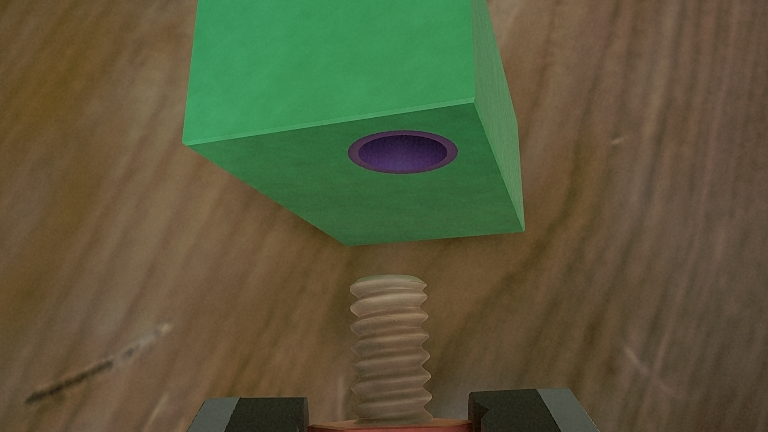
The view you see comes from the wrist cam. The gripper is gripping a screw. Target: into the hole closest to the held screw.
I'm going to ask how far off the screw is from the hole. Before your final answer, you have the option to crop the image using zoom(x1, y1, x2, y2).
zoom(200, 0, 620, 420)
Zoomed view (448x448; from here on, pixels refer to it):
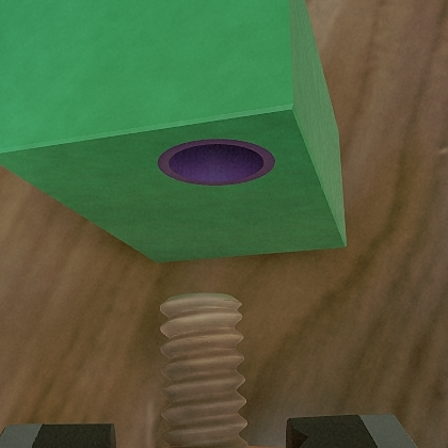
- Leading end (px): [200, 298]
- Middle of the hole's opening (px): [216, 164]
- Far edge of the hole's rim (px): [215, 181]
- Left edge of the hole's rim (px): [168, 164]
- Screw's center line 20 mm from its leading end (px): [204, 440]
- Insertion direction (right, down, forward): [0.00, -0.96, 0.29]
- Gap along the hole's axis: 20.4 mm
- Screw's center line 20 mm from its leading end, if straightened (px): [200, 440]
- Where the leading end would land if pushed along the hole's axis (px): [200, 172]

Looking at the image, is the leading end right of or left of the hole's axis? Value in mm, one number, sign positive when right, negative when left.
-2.4

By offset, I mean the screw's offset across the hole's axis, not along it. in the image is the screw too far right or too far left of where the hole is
too far left

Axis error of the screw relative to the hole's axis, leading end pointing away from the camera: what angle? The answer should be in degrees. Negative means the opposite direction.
-0.7

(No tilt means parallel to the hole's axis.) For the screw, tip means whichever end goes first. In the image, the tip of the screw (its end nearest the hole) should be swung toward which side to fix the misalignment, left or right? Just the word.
right

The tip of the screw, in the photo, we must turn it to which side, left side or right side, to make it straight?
right

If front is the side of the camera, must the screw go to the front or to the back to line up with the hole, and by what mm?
To the front, 3.2 mm.
